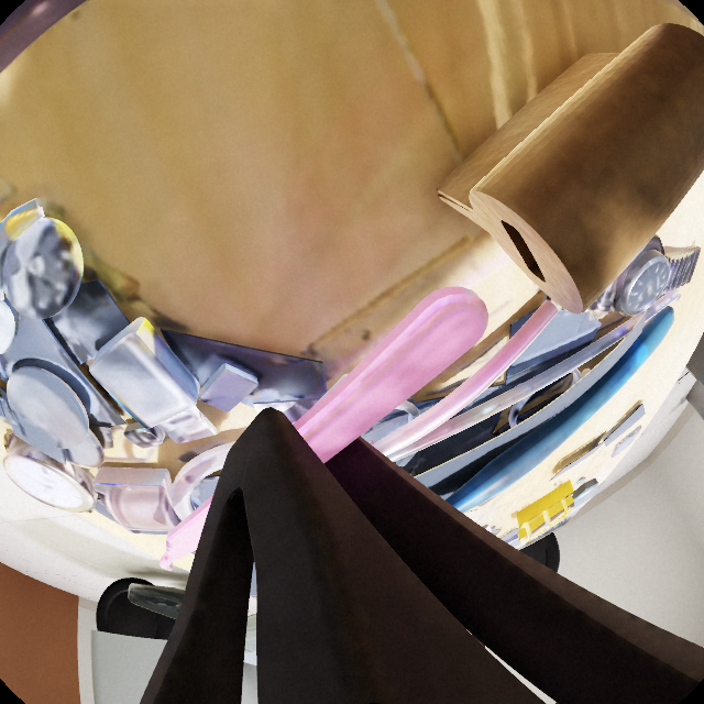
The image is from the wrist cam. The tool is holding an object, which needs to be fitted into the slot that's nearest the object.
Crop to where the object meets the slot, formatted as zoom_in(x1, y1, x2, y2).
zoom_in(270, 170, 650, 550)
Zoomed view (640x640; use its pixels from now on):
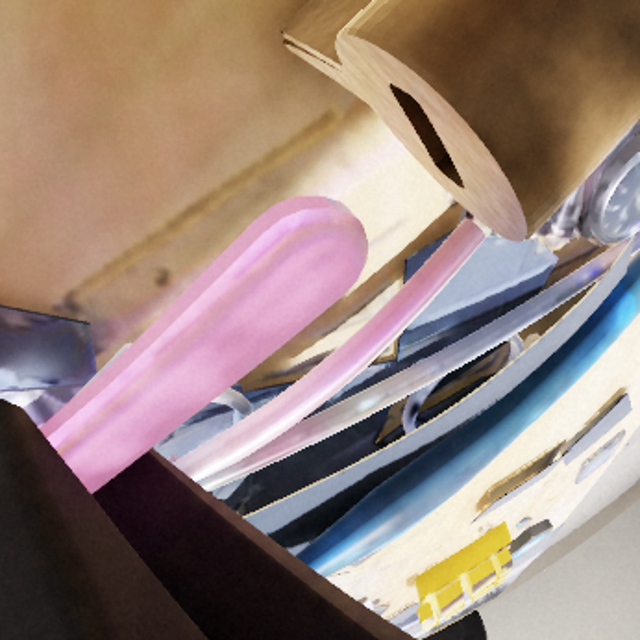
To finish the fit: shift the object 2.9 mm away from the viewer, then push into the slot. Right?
Yes. It's already straight, so go ahead.
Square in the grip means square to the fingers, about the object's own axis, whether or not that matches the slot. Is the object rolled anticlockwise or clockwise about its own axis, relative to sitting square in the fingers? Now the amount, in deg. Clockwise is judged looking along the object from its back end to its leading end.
Clockwise, 2 deg
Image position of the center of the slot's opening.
(430, 139)
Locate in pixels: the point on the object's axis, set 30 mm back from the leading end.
(105, 433)
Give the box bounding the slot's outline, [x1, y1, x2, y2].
[389, 83, 465, 188]
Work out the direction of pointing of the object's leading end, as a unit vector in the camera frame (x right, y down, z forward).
[0.68, -0.64, -0.36]
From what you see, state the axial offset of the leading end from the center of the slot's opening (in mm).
9.4 mm
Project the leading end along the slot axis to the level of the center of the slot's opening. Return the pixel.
(438, 136)
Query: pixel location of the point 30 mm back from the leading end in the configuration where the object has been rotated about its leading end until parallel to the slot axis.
(106, 437)
